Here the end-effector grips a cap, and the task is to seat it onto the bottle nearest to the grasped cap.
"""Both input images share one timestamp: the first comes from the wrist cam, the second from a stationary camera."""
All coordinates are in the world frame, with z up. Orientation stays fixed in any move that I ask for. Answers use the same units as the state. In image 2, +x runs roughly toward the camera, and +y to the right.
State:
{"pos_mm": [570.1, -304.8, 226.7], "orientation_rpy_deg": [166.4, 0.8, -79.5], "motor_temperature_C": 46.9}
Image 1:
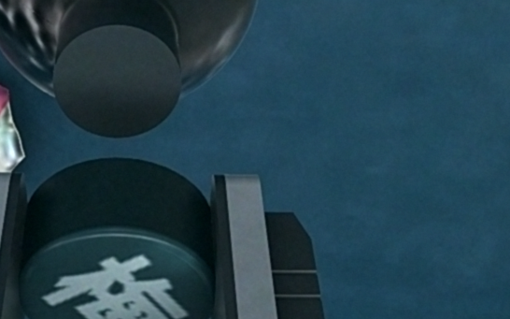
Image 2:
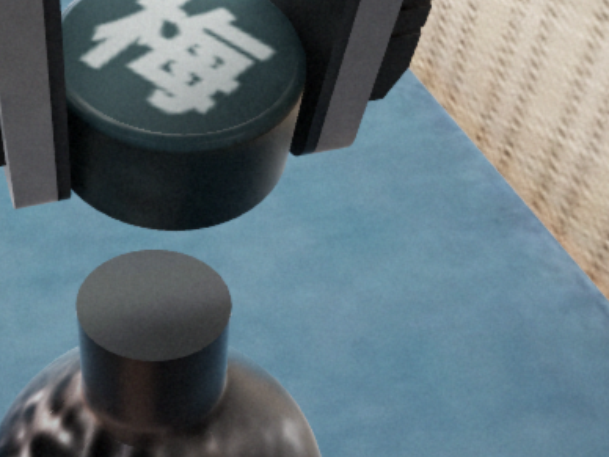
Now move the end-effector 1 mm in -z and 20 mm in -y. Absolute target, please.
[570.1, -324.8, 225.7]
